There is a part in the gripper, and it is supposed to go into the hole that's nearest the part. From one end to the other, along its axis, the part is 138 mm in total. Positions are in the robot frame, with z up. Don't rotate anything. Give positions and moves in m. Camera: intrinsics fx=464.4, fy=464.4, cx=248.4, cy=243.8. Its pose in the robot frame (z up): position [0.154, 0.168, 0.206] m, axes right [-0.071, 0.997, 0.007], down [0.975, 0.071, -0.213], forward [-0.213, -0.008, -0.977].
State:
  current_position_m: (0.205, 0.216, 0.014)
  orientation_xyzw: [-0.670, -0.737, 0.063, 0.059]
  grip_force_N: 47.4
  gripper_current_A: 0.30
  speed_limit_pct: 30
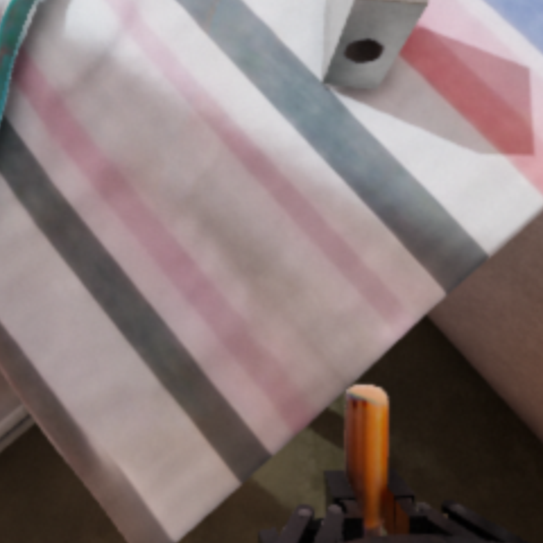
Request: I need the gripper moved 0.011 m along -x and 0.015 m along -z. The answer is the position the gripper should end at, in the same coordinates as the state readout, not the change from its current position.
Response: (0.194, 0.216, -0.001)
